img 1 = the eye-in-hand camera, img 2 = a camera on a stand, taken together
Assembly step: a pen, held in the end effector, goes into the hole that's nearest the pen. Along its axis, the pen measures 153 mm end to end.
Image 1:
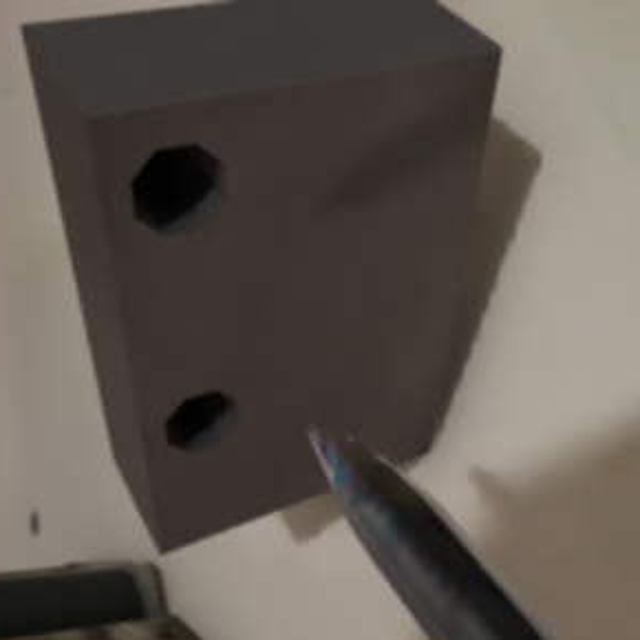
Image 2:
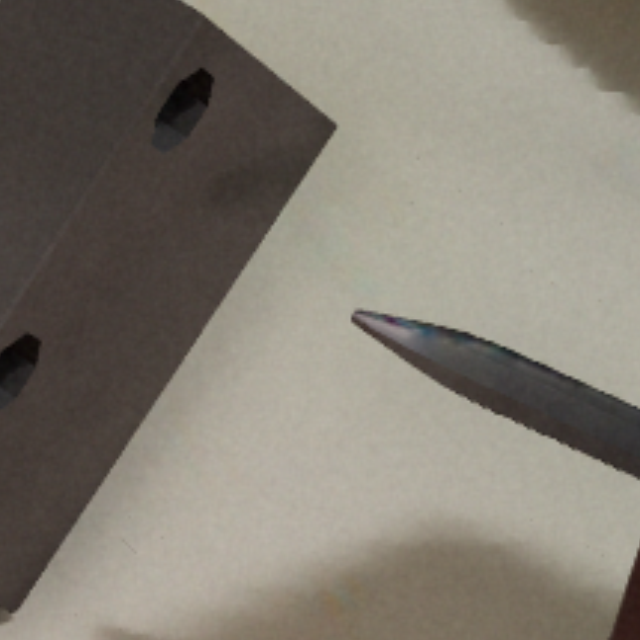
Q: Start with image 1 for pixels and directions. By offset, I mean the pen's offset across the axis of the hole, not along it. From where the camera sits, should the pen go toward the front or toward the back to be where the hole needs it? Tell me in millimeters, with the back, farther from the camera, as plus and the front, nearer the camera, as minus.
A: -8.9 mm

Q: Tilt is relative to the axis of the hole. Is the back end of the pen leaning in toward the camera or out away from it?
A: toward

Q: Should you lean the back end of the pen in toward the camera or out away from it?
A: away
